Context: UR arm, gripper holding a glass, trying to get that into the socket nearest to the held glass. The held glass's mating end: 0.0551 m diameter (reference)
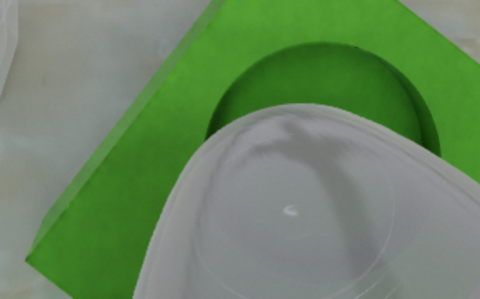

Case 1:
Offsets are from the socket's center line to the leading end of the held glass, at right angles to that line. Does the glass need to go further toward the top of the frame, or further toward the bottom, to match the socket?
Further toward the top

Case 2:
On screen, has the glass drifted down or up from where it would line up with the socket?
Down

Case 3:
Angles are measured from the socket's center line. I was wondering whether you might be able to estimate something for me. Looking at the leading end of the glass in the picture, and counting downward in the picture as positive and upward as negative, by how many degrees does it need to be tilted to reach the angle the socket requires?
+16°

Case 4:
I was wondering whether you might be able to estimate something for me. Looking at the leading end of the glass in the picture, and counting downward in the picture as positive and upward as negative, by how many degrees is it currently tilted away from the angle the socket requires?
-16°

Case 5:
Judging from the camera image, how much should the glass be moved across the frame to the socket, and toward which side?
14.1 mm toward the right

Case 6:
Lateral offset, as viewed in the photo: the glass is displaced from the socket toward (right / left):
Left

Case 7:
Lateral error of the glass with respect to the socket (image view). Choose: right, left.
Left
